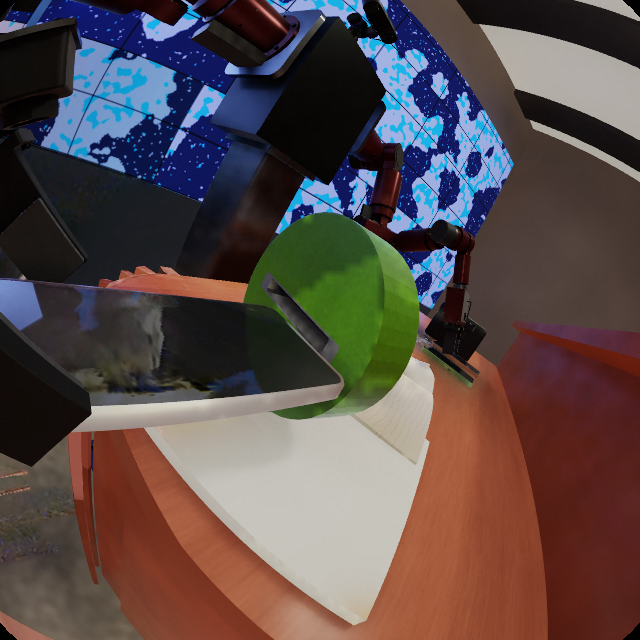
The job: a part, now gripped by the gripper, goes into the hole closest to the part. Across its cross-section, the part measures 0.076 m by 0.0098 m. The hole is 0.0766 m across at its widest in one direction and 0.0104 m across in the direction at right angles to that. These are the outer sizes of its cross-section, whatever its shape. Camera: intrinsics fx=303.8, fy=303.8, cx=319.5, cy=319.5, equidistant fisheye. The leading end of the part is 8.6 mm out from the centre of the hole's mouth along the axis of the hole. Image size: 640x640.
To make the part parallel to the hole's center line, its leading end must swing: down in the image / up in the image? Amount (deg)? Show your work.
Leading end at [303, 347]
50 mm back along its center line: [224, 346]
If it were straight, that would be at [223, 334]
The difference has a component of 11.9 px down in the image
At about 2.2 px/mm, that's 11.9 / 2.2 = 5.4 mm
Its rear end leans asin(5.4 / 50) = 6° that way, so its leading end points up in the image
=> 6 deg down
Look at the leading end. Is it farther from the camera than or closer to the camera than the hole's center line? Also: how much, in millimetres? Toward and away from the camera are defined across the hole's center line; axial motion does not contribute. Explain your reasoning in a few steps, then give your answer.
Leading end at [303, 347], hole at [293, 311]
Gap along the axis ≈ 8.6 mm
Pushed straight in, it lands at [314, 348]
Its miss has a component of 28.8 px closer to the camera
Scale that way ≈ 1.08 px/mm
Offset = 28.8 / 1.08 = 26.7 mm
=> 26.7 mm closer
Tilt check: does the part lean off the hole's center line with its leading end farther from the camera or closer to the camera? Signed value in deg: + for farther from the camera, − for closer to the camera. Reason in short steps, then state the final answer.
Leading end at [303, 347]
50 mm back along its center line: [224, 346]
If it were straight, that would be at [223, 334]
The difference has a component of 2.7 px closer to the camera
At about 1.0 px/mm, that's 2.7 / 1.0 = 2.7 mm
Its rear end leans asin(2.7 / 50) = 3° that way, so its leading end points farther from the camera
=> 3
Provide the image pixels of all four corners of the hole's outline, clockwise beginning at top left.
[272, 278], [329, 339], [320, 354], [266, 290]
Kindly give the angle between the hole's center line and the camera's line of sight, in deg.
51
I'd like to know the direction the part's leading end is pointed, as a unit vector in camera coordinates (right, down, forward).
[0.68, 0.06, 0.73]
